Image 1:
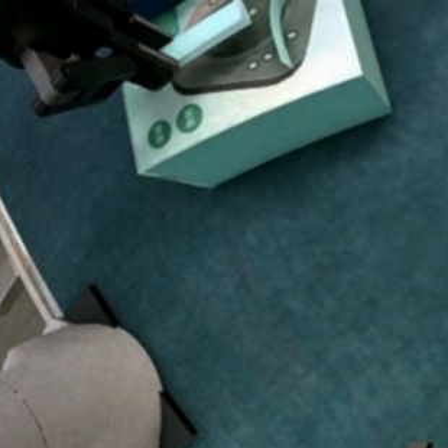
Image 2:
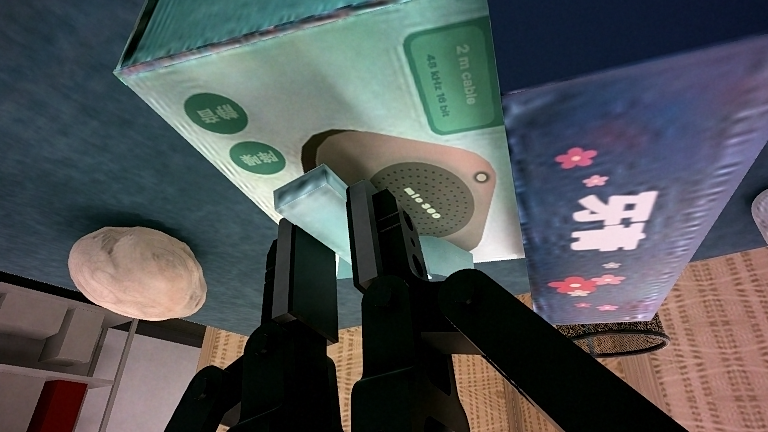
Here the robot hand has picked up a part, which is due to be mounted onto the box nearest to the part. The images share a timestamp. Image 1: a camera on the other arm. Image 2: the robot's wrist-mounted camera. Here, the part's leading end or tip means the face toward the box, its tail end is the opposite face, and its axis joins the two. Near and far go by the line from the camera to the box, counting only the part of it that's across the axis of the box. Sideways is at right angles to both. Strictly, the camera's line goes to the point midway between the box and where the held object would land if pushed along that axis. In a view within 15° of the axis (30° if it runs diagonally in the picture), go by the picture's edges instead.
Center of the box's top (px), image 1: (223, 49)
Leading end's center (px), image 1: (190, 49)
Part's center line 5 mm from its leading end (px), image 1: (186, 45)
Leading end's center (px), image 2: (363, 233)
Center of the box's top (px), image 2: (380, 192)
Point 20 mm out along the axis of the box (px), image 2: (379, 237)
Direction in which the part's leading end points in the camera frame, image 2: [-0.18, -0.82, 0.55]
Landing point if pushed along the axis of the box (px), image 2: (366, 177)
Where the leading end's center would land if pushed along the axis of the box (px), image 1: (208, 59)
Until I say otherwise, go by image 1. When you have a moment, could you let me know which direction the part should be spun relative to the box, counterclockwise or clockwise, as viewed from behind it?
Clockwise
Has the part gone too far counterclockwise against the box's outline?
Yes
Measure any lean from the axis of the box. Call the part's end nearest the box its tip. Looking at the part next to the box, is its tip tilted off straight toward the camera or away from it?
Its tip is tilted off toward the camera.
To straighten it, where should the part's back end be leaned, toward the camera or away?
It should be leaned toward the camera.
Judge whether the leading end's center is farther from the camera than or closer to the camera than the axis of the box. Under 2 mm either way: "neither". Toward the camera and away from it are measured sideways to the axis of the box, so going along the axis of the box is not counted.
Farther
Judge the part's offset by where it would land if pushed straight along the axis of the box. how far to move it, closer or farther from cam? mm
closer, 5.2 mm
